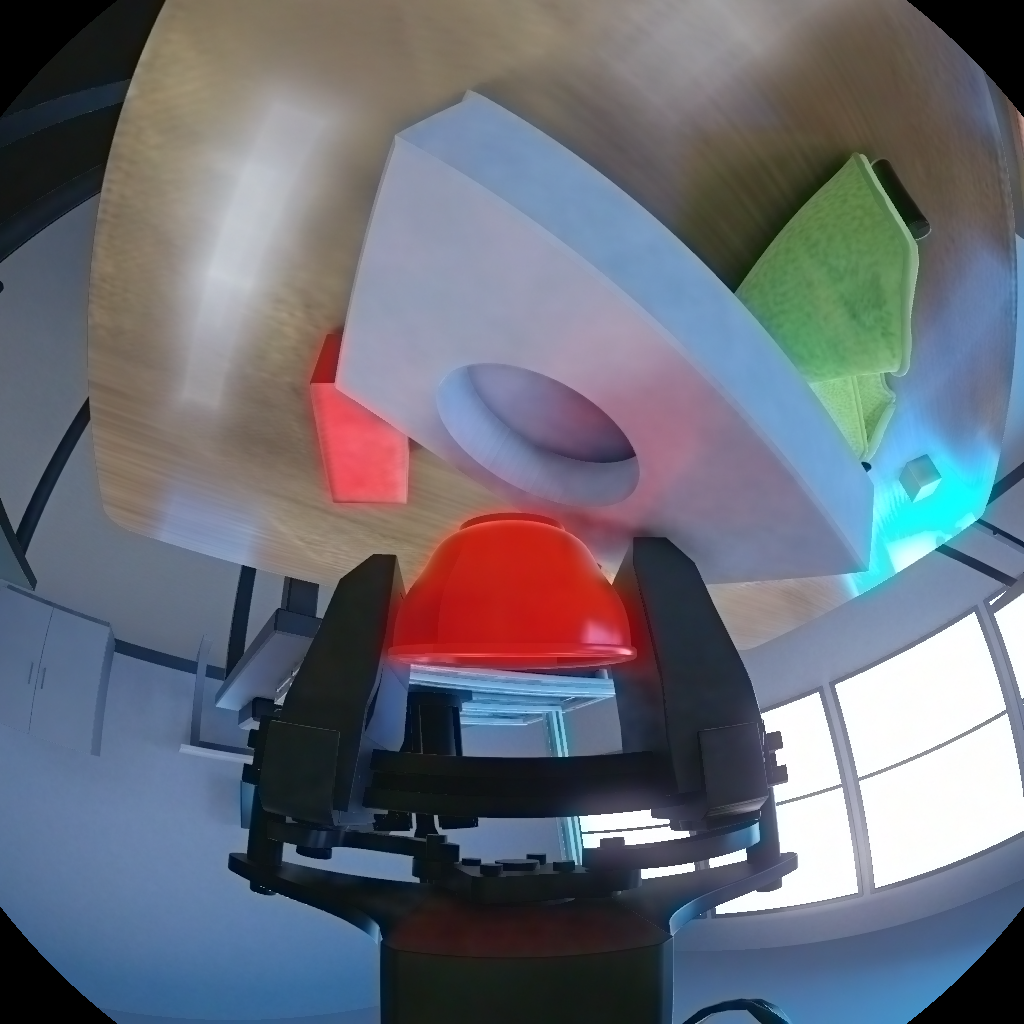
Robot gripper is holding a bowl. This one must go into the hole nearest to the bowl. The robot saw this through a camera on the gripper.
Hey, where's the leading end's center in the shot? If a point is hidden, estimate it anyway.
(511, 532)
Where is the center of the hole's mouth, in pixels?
(532, 445)
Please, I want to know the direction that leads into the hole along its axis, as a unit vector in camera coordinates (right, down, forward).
[0.43, -0.83, 0.35]
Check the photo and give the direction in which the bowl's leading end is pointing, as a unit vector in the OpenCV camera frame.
[0.00, -0.92, 0.38]
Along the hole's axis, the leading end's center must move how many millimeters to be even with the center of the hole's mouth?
9.7 mm
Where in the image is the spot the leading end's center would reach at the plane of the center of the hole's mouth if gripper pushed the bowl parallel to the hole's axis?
(531, 494)
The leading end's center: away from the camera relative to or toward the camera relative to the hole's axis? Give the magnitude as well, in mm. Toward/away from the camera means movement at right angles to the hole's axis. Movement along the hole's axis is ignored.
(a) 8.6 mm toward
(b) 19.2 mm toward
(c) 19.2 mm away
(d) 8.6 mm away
c
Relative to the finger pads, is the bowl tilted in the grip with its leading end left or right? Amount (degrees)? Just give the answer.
left, 0.7 degrees
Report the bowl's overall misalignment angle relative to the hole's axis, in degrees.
25.6 degrees
